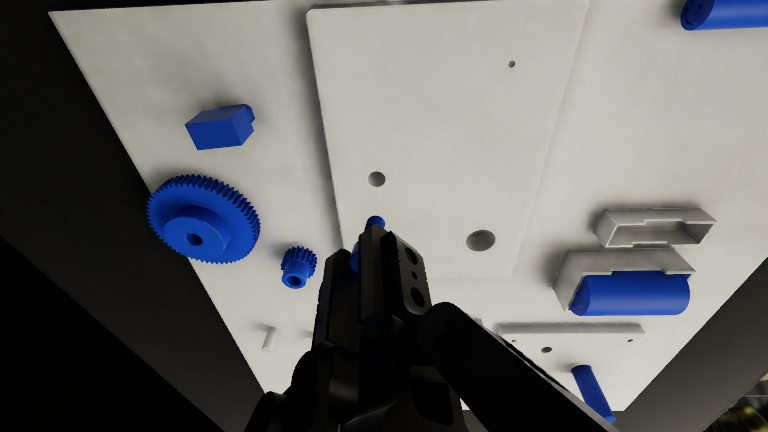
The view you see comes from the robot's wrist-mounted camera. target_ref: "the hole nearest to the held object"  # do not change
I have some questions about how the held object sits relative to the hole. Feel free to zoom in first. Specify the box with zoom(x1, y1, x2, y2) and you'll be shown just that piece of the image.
zoom(330, 150, 430, 250)
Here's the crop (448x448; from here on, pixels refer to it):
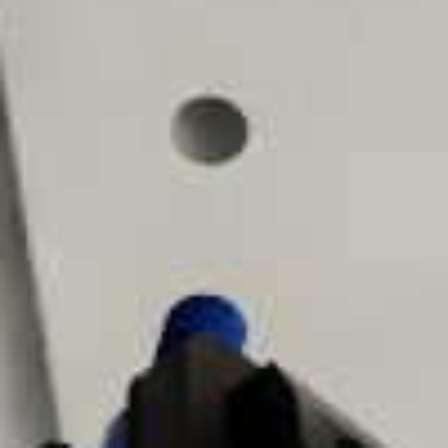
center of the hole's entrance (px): (208, 131)
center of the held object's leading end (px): (205, 327)
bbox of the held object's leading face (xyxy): [164, 291, 247, 361]
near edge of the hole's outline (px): (210, 97)
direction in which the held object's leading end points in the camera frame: [0.11, -0.52, 0.85]
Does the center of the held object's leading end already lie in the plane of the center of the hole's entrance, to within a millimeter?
no
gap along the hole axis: 32.8 mm
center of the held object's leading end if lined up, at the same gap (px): (194, 308)
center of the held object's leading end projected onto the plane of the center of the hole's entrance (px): (218, 148)
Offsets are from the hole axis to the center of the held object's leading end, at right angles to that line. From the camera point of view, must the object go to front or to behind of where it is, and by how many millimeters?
To front, 2.1 mm
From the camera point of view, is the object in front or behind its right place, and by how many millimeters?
Behind, 2.1 mm
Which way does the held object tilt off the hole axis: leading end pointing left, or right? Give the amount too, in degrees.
Unclear from this view: probably between 9° left and 19° right. I'd look again from closer, or from another side.
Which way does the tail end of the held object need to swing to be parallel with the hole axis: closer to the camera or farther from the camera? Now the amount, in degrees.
Hard to tell from this view: somewhere between 18° closer and 11° farther. I'd look again from closer, or from another side.
